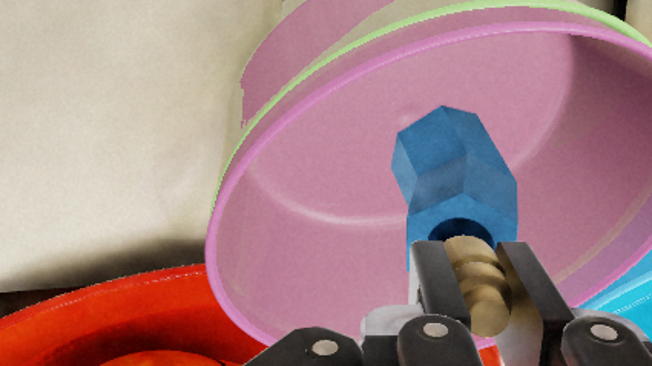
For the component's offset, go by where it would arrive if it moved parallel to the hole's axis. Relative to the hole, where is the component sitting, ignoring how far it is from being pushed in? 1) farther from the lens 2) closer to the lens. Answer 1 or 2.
2
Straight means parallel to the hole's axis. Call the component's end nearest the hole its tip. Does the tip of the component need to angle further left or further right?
Further right
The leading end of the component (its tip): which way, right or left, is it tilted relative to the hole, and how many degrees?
Left, 14°
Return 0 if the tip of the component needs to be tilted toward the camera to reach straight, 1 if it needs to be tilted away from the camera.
0
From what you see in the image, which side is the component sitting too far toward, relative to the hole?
The right
